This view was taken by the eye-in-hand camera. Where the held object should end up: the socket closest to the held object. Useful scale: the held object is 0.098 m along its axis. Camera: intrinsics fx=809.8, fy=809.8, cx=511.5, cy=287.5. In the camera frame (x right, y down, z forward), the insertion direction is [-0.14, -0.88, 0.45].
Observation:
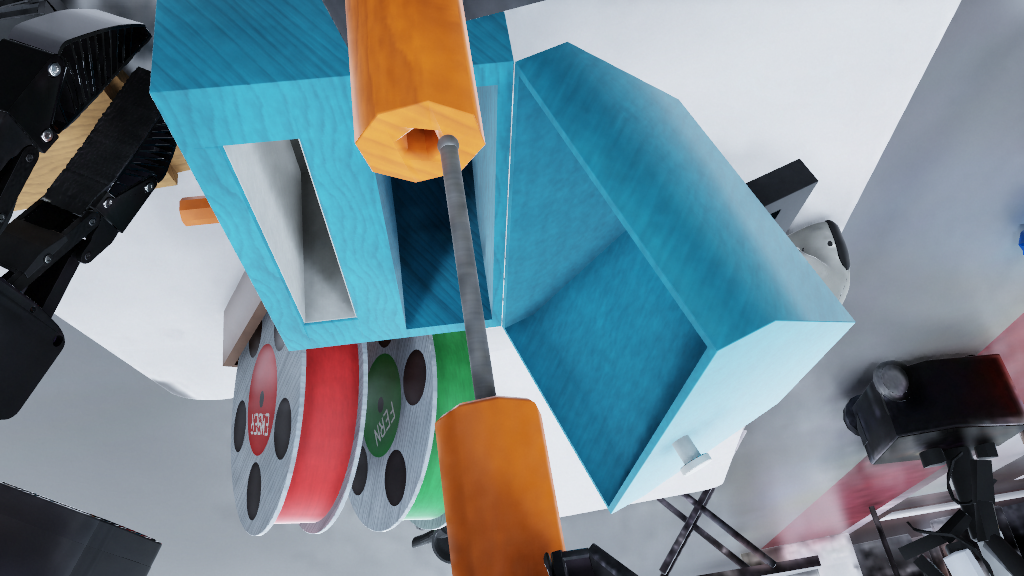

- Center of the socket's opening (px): (421, 145)
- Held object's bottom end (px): (446, 136)
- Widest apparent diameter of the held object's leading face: 21 px
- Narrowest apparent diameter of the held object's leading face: 13 px
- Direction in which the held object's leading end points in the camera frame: [-0.15, -0.88, 0.45]
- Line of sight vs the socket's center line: 52°
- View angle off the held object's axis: 52°
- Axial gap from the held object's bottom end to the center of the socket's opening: 7.6 mm
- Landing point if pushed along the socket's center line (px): (442, 101)
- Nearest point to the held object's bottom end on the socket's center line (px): (425, 179)
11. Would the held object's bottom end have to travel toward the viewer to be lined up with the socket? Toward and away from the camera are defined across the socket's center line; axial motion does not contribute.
No
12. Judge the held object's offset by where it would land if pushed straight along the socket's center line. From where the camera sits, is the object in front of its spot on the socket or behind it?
in front
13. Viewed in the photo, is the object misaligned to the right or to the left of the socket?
Right
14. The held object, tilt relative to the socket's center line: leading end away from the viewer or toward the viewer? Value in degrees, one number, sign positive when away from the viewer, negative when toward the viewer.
0
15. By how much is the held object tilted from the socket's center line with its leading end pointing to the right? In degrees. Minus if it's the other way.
-1
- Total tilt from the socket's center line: 1°
